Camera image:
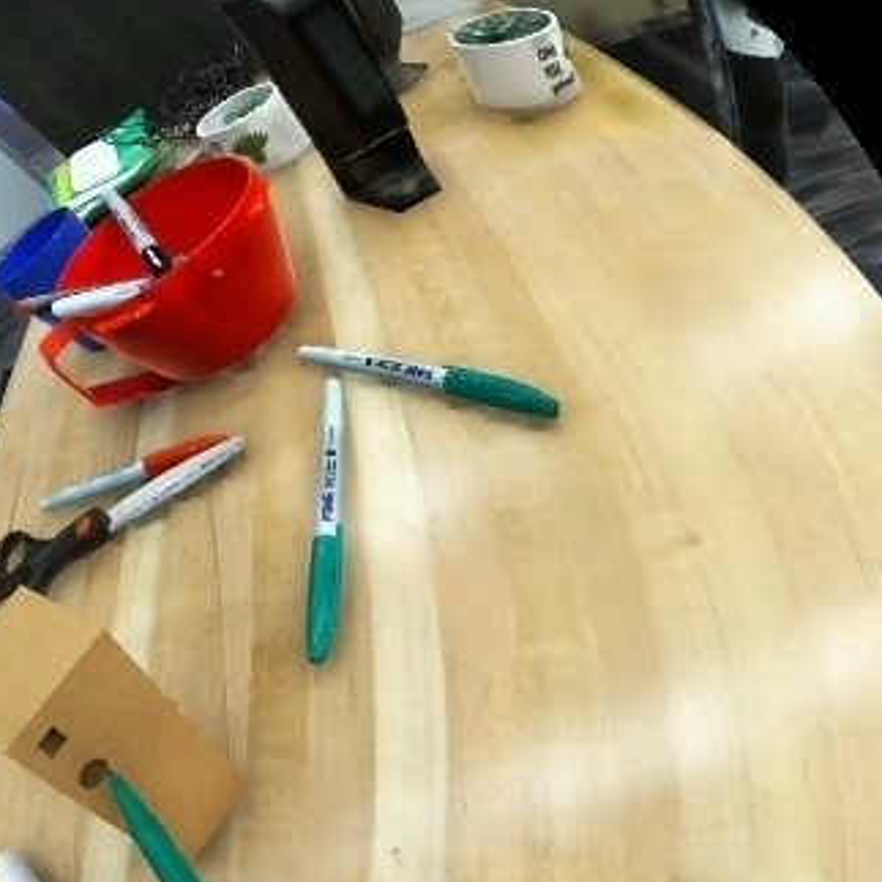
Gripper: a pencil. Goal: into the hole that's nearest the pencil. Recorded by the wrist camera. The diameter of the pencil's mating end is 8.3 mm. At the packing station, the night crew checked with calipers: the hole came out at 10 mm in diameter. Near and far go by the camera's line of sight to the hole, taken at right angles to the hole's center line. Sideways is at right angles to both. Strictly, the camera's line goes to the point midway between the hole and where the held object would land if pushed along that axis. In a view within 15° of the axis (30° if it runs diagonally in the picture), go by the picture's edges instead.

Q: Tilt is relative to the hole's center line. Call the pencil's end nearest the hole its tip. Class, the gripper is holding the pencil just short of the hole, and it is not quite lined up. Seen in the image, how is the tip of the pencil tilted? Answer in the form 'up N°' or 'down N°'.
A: up 16°
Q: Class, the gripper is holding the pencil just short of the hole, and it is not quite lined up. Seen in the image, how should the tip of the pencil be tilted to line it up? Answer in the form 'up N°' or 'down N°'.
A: down 16°
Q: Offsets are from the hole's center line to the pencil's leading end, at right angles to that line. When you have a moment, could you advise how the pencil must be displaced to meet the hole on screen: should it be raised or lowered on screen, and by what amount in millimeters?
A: Lowered, 3.5 mm
